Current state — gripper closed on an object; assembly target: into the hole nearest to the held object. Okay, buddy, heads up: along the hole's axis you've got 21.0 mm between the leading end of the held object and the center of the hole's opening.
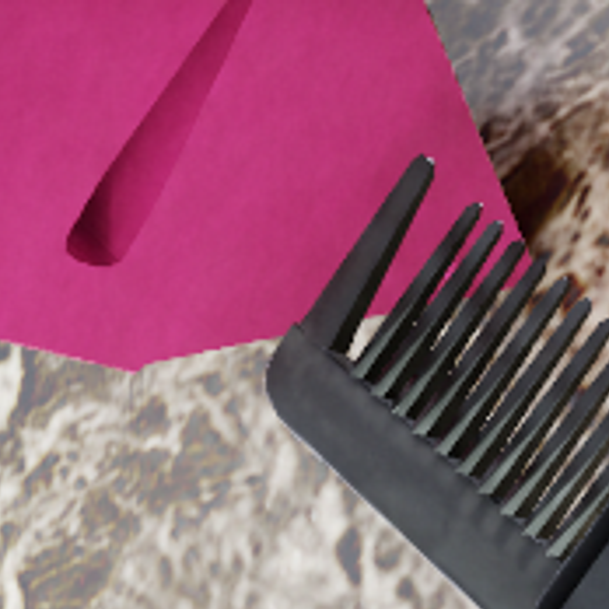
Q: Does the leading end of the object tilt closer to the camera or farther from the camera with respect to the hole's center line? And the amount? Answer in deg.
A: Closer, 1°

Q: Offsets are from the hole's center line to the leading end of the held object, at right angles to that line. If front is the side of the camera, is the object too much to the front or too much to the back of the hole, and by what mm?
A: Too much to the back, 4.5 mm.

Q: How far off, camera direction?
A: 4.5 mm too far from the camera.

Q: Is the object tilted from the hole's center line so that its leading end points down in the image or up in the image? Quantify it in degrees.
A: 0°
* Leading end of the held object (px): (339, 273)
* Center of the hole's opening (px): (167, 124)
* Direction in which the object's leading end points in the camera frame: [-0.66, -0.63, 0.41]
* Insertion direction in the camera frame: [-0.66, -0.62, 0.43]
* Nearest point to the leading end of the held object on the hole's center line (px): (317, 251)
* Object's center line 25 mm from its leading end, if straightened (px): (538, 442)
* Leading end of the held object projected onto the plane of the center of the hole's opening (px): (192, 148)
